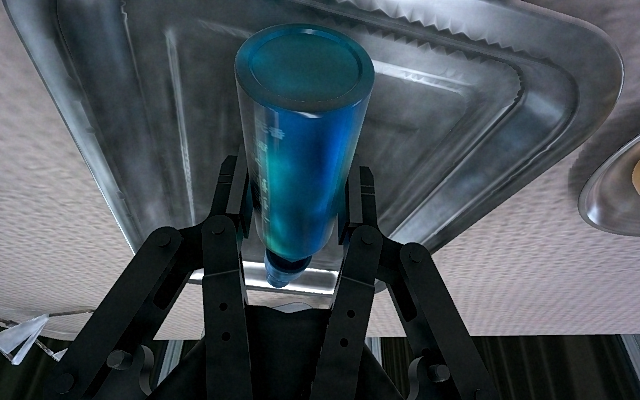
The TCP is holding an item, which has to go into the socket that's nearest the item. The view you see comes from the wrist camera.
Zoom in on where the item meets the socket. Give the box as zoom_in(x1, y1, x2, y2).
zoom_in(250, 150, 400, 300)
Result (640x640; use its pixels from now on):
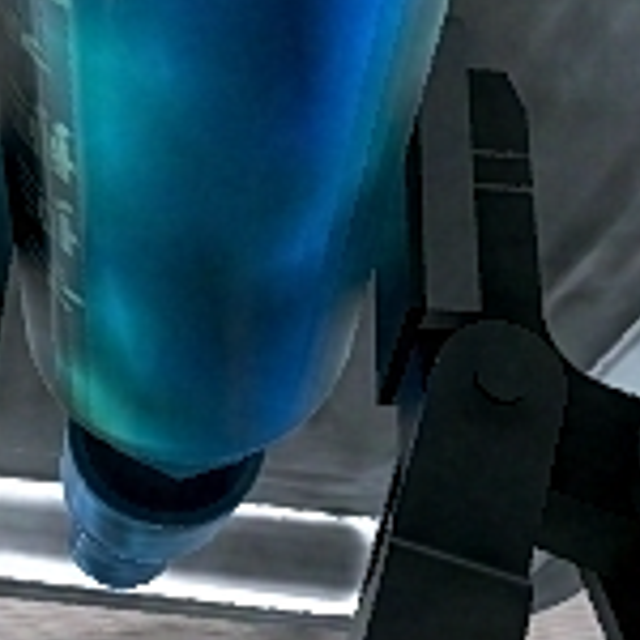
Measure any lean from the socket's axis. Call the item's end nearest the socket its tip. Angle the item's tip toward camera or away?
toward
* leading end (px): (185, 398)
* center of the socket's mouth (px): (168, 431)
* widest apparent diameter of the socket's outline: 172 px
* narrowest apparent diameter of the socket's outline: 158 px
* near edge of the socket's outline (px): (135, 507)
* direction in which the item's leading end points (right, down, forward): [-0.09, 0.52, 0.85]
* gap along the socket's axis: 12.0 mm
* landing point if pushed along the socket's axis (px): (170, 432)
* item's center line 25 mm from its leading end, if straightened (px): (222, 315)
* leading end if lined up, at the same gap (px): (183, 397)
